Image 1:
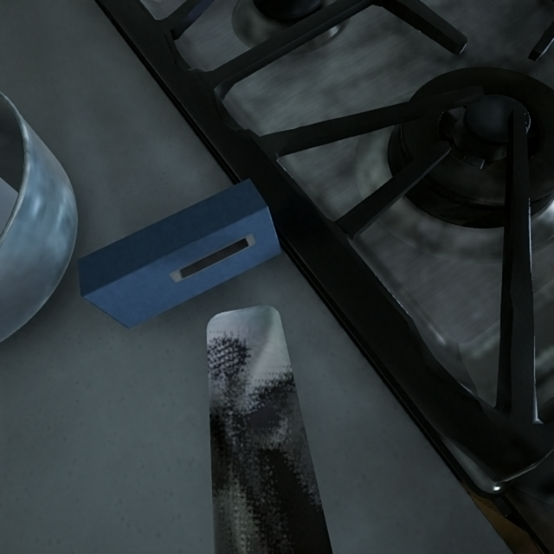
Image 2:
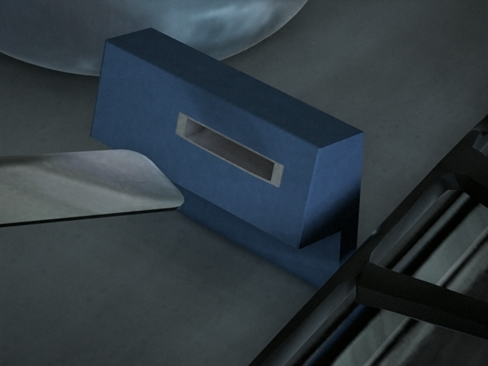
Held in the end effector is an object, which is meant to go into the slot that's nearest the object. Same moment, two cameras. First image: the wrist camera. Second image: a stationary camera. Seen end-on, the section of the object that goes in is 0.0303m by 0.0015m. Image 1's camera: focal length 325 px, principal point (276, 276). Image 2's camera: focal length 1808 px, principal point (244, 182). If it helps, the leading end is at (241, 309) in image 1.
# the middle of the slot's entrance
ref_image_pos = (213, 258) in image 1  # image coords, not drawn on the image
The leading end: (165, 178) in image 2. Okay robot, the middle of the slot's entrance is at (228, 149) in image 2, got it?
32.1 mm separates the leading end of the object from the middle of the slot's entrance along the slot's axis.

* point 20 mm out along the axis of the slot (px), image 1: (227, 290)
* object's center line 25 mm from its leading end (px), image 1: (249, 365)
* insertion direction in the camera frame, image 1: [-0.41, -0.72, 0.56]
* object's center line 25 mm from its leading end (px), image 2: (95, 184)
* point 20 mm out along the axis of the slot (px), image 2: (186, 164)
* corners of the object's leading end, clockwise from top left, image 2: (144, 153), (188, 199), (186, 203), (143, 156)
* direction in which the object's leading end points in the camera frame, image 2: [0.77, -0.08, 0.63]
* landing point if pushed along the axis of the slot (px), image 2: (233, 153)
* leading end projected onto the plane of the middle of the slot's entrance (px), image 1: (218, 257)
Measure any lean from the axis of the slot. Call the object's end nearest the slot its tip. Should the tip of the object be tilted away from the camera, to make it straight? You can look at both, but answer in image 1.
No
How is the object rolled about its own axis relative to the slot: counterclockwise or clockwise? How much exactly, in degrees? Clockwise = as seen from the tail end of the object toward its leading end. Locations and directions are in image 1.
8° clockwise
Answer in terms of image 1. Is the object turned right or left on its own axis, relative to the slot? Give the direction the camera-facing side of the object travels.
right
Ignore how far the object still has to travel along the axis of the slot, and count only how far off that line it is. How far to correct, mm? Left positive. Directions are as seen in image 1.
2.1 mm
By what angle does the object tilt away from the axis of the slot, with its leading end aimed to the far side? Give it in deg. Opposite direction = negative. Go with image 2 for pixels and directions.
-9
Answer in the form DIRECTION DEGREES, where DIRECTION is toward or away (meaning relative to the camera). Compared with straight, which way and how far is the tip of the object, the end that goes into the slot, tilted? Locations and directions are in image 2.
toward 9
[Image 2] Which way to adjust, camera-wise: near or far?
Far.
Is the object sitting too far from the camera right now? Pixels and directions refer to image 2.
No
